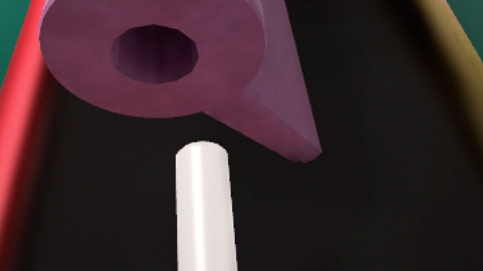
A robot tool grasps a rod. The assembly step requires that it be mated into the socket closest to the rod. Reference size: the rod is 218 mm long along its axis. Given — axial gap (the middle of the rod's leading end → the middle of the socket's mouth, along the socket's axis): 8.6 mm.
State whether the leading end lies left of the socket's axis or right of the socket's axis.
Right
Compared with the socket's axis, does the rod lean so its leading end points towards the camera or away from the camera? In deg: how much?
9.3° towards
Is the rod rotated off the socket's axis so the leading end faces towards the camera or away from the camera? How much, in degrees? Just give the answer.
9.3° towards
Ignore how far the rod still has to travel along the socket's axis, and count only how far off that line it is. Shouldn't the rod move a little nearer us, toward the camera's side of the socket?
Yes
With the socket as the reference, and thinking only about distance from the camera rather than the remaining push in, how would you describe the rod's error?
Further from the camera than the target
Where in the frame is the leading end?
(201, 148)
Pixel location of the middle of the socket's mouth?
(154, 56)
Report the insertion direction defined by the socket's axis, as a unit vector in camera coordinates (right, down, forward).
[-0.03, -0.77, 0.64]
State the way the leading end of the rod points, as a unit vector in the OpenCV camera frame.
[-0.04, -0.86, 0.50]
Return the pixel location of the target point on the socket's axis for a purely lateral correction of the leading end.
(151, 131)
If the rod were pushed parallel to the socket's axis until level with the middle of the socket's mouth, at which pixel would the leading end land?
(197, 75)
